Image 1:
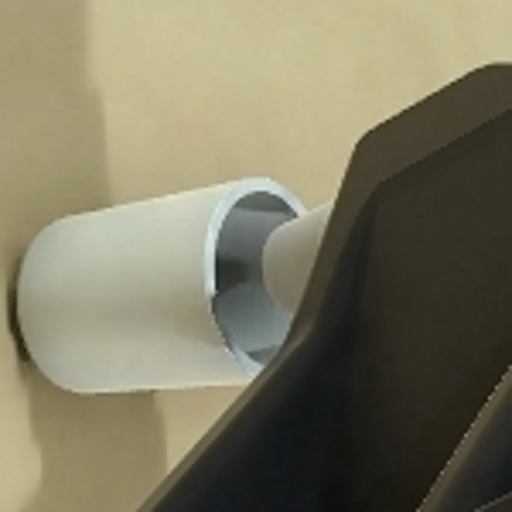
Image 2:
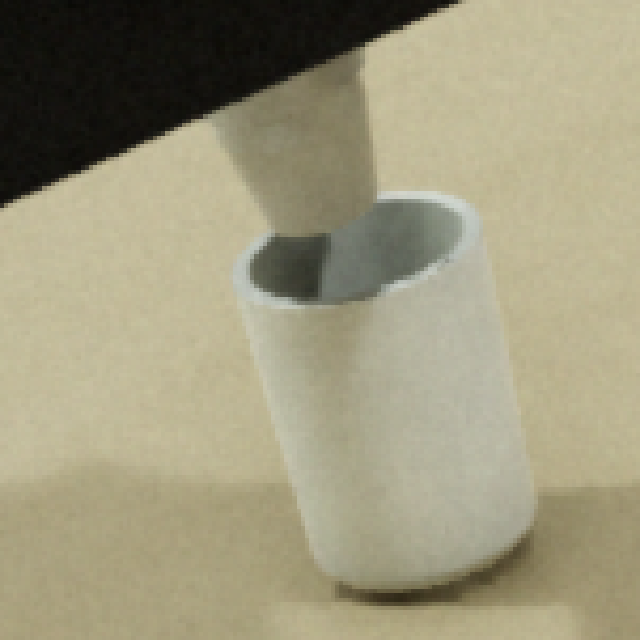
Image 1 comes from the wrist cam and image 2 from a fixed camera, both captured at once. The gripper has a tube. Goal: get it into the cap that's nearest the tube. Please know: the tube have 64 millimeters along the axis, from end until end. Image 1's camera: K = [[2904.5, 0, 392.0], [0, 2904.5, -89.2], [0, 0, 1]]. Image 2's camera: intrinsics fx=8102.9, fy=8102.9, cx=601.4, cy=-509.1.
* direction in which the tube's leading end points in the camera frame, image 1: [-0.76, 0.21, 0.61]
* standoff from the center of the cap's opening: 3.0 mm
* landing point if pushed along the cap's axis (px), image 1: (255, 275)
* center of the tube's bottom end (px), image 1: (288, 271)
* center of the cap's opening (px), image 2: (356, 248)
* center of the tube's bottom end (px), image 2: (326, 213)
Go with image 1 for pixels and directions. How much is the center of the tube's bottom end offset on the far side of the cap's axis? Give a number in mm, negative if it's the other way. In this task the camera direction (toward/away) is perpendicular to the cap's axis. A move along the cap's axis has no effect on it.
-1.6
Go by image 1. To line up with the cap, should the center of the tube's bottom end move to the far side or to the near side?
far side
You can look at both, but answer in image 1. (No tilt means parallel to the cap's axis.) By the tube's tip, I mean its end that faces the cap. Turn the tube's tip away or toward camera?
toward
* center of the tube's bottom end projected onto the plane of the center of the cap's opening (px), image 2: (337, 260)
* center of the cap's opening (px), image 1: (268, 278)
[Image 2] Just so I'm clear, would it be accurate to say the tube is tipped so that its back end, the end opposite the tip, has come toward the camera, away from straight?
Yes
